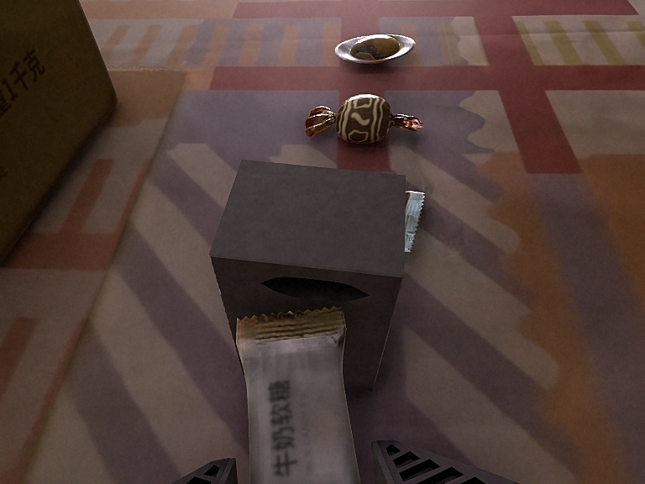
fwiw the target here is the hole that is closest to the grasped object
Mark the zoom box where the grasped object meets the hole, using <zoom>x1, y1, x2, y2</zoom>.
<zoom>170, 190, 460, 480</zoom>
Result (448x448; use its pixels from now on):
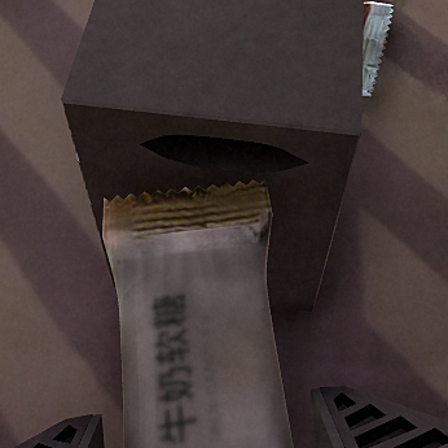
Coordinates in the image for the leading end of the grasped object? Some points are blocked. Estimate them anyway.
(185, 187)
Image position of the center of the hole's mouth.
(223, 154)
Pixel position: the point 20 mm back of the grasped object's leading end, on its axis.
(197, 316)
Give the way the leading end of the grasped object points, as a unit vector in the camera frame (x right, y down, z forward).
[-0.13, -0.80, 0.58]
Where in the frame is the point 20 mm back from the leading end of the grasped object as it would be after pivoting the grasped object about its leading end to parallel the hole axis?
(161, 314)
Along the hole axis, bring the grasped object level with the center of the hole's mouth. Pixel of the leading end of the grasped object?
(189, 164)
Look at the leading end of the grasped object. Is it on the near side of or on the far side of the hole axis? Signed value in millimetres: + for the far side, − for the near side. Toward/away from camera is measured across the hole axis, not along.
4.6
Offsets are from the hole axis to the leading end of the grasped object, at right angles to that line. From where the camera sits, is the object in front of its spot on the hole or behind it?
behind
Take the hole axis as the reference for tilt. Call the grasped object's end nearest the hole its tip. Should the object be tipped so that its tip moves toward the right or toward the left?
Its tip should move toward the right.
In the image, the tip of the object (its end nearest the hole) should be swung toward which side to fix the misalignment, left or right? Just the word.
right
